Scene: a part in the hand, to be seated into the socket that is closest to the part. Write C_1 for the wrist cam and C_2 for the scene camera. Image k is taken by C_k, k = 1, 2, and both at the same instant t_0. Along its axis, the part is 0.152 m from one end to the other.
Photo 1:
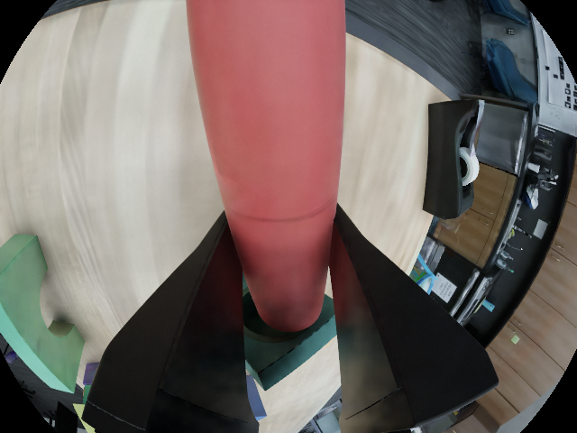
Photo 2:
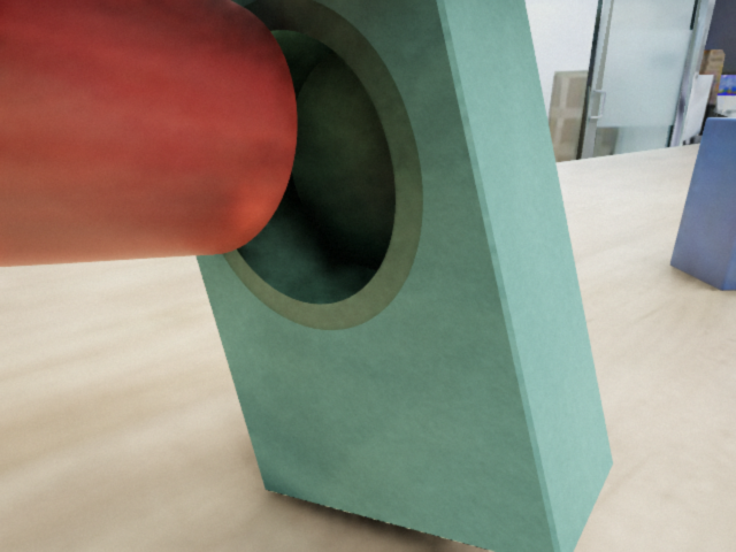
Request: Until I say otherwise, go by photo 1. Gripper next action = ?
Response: Tilt the part's rear end 13 degrees to the far side, pivoting on its leading end. Move the part 10 mm left and 4 mm to the far side. Then push it straight in.
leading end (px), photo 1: (288, 302)
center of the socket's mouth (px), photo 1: (271, 308)
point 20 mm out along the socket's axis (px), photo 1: (268, 285)
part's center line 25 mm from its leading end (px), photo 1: (286, 279)
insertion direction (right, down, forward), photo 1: [0.05, 0.90, 0.44]
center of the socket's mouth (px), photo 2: (287, 176)
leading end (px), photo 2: (206, 131)
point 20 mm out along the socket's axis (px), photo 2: (181, 193)
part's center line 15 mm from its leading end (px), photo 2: (117, 111)
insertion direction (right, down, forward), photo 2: [0.60, -0.26, 0.75]
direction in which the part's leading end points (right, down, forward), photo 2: [0.52, -0.07, 0.85]
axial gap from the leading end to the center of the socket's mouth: 9 mm
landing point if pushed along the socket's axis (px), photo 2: (249, 129)
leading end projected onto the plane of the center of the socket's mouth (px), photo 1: (289, 311)
